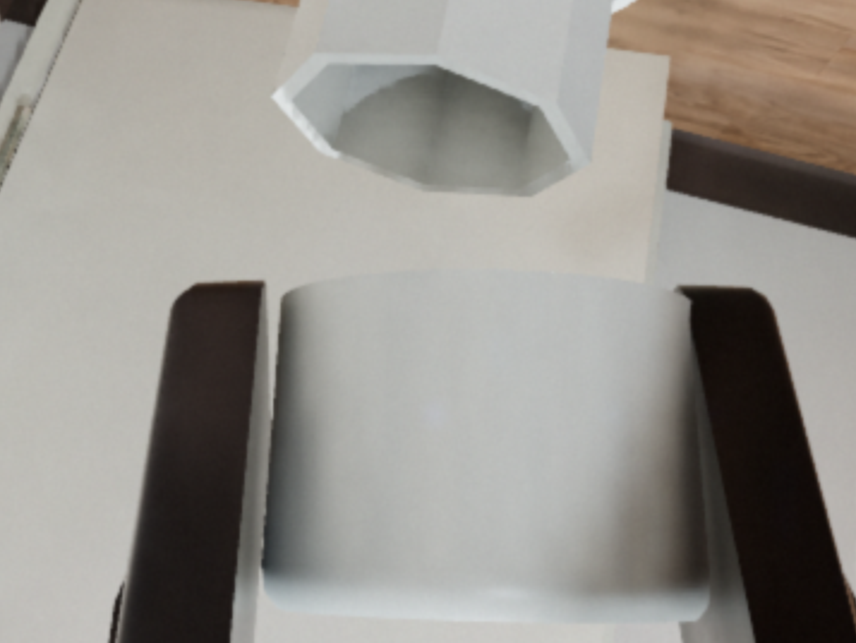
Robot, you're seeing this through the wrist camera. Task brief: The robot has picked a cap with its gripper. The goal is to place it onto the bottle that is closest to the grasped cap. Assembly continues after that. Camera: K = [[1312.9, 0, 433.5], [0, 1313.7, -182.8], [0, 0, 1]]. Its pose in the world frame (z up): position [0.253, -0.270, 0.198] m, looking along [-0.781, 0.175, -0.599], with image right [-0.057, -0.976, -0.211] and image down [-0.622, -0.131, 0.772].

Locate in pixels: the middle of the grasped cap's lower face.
[486, 308]
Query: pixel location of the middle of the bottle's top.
[429, 131]
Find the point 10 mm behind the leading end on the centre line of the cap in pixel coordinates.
[486, 461]
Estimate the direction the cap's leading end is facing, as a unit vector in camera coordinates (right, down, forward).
[0.02, -0.87, 0.49]
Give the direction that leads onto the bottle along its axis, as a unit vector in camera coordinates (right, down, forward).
[0.21, -0.77, 0.60]
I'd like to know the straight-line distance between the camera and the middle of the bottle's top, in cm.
10.3 cm
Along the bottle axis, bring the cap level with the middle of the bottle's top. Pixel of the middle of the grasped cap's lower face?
[512, 170]
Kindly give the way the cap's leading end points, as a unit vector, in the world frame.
[0.16, 0.18, -0.97]
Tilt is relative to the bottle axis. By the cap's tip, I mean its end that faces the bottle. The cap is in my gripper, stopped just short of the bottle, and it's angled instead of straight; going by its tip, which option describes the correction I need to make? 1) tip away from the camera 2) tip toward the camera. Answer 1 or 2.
1
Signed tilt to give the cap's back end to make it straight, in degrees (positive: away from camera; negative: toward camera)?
-8°
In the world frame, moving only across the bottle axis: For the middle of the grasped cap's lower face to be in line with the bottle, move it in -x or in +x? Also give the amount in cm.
0.5 cm +x
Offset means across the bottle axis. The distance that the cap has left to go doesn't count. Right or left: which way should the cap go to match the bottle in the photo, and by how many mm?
Left, 7 mm
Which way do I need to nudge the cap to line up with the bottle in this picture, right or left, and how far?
Left, 7 mm
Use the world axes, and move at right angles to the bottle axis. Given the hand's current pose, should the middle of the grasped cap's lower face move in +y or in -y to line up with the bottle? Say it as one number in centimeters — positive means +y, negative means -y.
0.6
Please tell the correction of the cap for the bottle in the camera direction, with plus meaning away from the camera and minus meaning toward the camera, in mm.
-4 mm
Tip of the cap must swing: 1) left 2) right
2
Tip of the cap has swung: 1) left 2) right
1
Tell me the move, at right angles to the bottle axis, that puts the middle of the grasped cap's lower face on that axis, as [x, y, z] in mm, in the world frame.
[4.5, 6.3, 0.0]
